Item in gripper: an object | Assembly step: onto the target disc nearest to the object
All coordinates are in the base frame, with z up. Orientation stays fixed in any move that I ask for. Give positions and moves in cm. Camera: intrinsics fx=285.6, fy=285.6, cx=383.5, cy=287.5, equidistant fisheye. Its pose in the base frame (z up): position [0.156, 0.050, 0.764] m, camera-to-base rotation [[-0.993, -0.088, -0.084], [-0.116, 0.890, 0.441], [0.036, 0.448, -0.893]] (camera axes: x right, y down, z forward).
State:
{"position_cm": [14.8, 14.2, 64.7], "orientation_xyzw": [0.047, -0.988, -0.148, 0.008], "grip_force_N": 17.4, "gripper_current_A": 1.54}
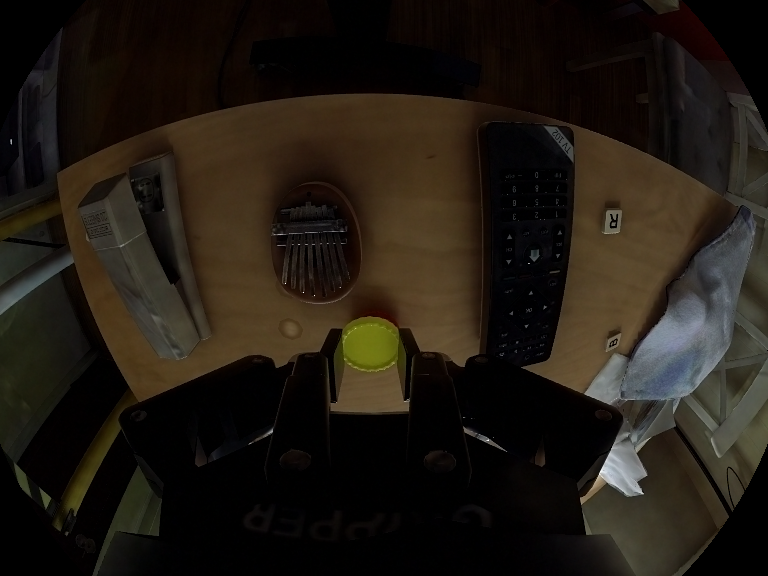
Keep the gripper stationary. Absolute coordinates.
[14.8, 14.2, 64.7]
